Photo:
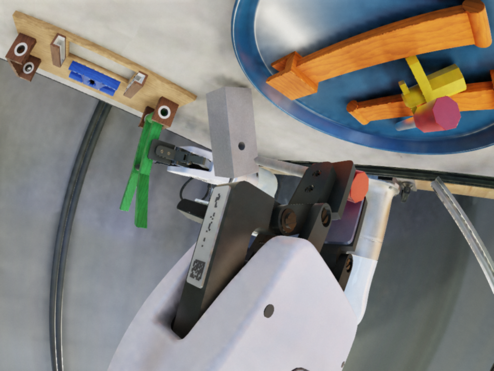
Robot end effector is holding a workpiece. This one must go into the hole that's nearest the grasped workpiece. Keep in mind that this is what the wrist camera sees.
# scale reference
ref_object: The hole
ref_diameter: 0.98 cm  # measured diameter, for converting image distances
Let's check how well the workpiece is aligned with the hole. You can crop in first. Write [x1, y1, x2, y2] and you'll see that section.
[200, 110, 300, 210]
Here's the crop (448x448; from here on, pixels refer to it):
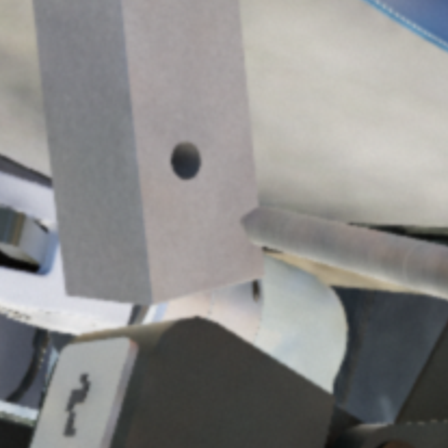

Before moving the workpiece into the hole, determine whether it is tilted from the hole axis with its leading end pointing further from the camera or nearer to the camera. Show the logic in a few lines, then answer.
If it were straight, the workpiece would be seen about 44° from end-on
It's seen about 28° from end-on
Its tail end leans 44 - 28 = 16° nearer to the camera, so its leading end points further from the camera
=> further

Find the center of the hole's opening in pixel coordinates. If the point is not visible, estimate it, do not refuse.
(186, 160)

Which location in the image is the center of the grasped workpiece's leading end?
(246, 221)

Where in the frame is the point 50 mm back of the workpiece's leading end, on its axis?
(363, 250)

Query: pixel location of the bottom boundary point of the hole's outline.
(186, 180)

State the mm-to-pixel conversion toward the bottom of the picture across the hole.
4.0

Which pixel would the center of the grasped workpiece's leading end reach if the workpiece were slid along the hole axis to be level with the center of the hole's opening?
(186, 220)

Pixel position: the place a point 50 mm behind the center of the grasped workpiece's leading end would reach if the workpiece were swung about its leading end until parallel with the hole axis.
(415, 228)
